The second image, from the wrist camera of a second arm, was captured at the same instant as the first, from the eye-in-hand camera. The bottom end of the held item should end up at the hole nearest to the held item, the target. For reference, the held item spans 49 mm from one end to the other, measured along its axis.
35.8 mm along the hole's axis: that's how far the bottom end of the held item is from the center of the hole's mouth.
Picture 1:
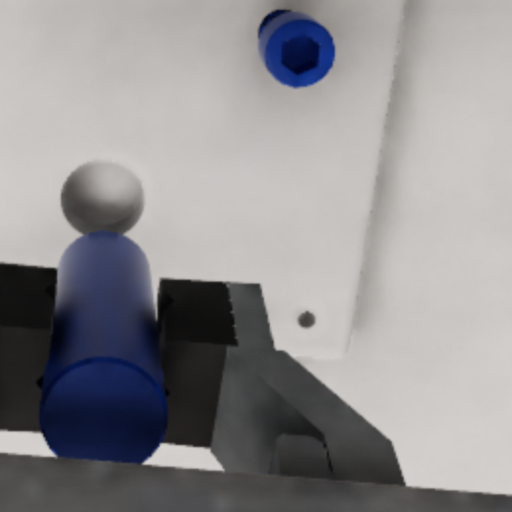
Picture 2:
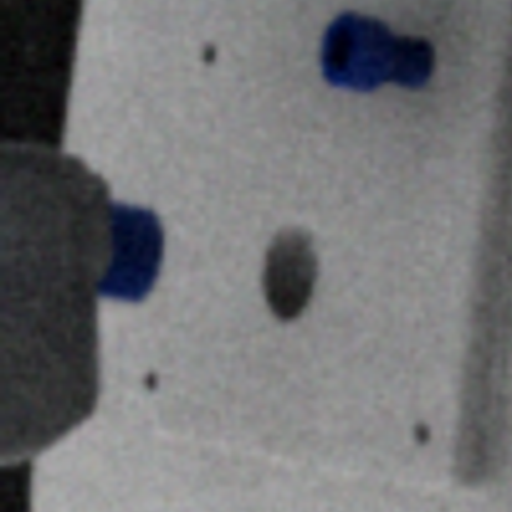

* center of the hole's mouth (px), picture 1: (102, 199)
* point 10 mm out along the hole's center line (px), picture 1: (103, 217)
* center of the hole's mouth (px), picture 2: (288, 271)
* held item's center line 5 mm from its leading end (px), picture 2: (119, 251)
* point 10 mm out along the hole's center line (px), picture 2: (249, 266)
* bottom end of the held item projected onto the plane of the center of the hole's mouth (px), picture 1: (101, 200)
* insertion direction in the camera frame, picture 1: [0.00, -0.26, 0.97]
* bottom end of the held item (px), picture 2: (141, 255)
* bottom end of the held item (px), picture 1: (103, 274)
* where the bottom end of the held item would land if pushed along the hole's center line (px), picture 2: (288, 271)
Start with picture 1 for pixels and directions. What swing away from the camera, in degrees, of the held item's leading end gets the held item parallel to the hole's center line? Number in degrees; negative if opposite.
-4.0
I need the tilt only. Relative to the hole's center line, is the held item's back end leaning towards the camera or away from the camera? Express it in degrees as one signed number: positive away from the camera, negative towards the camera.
-4.0
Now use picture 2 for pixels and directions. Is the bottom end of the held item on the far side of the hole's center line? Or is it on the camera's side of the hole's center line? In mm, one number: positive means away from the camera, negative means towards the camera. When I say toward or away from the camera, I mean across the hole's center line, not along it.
0.3
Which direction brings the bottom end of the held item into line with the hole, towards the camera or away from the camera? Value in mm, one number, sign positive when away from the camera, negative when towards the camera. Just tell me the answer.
-0.3
